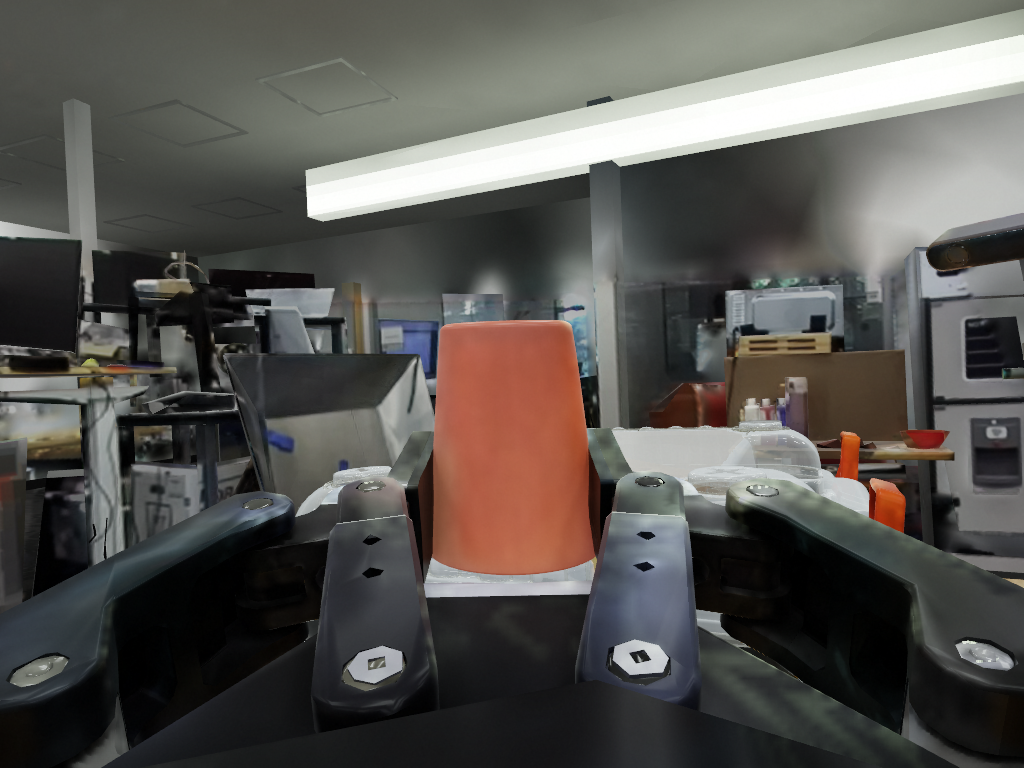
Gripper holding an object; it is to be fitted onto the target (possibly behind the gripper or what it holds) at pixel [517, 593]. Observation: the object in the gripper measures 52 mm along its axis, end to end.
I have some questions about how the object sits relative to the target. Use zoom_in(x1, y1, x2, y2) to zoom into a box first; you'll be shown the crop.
zoom_in(270, 290, 660, 680)
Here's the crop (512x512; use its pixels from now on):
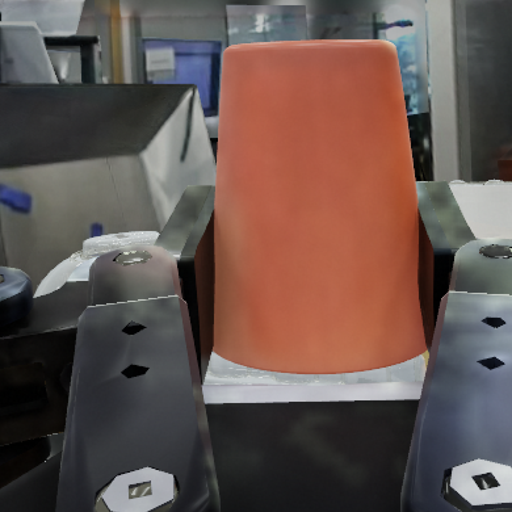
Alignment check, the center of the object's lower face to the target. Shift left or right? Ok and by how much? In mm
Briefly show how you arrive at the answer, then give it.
Lower end at (321, 337), target at (324, 398)
Gap along the axis ≈ 10.2 mm
Pushed straight on, it lands at (323, 394)
Its miss has a component of 0.8 px left
Scale that way ≈ 5.64 px/mm
Offset = 0.8 / 5.64 = 0.1 mm
Final answer: 0.1 mm right
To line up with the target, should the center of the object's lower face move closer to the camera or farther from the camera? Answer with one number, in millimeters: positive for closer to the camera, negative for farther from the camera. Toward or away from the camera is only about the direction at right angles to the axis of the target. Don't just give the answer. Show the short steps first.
Lower end at (321, 337), target at (324, 398)
Gap along the axis ≈ 10.2 mm
Pushed straight on, it lands at (323, 394)
Its miss has a component of 4.5 px farther from the camera
Scale that way ≈ 1.88 px/mm
Offset = 4.5 / 1.88 = 2.4 mm
Final answer: 2.4
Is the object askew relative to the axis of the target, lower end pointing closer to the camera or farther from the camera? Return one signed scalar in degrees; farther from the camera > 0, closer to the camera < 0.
3
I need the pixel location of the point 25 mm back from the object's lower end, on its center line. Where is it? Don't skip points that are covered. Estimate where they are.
(315, 198)
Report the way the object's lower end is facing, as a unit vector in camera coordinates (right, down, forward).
[0.04, 1.00, 0.07]
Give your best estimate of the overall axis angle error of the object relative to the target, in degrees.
3
